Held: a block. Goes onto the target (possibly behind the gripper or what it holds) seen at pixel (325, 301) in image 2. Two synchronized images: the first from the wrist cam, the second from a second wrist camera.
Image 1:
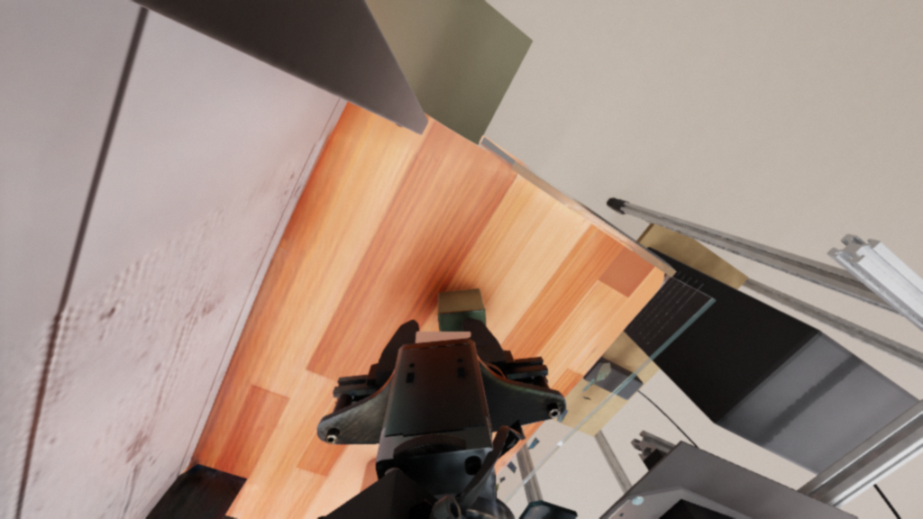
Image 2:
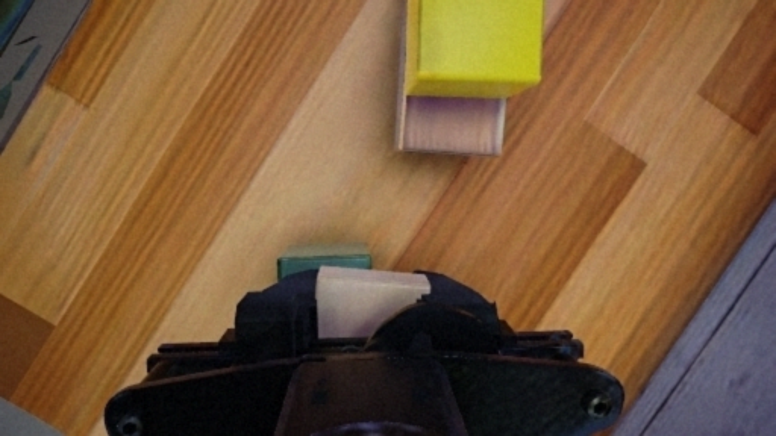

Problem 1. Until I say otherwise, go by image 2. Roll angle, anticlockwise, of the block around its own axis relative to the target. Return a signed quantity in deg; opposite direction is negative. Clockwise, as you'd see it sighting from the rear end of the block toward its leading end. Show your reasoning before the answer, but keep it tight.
Across its leading end, its midline runs from x=315, y=315 to x=420, y=324
Matched to the target, that would run from x=315, y=322 to x=420, y=317
So it's rolled about 8° clockwise
Answer: -8
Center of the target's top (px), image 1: x=463, y=331
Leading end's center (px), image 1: x=442, y=352
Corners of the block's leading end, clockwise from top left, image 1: x=416, y=330, x=470, y=330, x=467, y=372, x=415, y=373
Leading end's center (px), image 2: x=368, y=319
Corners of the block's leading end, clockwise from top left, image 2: x=320, y=264, x=425, y=273, x=414, y=374, x=310, y=365
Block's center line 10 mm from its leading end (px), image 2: x=368, y=330
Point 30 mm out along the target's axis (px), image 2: x=319, y=329
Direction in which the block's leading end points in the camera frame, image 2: [-0.05, -0.08, 1.00]
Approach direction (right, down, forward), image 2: [-0.06, -0.09, 0.99]
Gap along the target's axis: 19.6 mm
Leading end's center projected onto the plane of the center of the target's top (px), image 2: x=366, y=302
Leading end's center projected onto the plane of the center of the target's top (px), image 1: x=442, y=332
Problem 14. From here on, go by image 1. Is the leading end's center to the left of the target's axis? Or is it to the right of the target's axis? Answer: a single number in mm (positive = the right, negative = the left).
-13.1
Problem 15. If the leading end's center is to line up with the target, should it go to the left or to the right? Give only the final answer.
Right
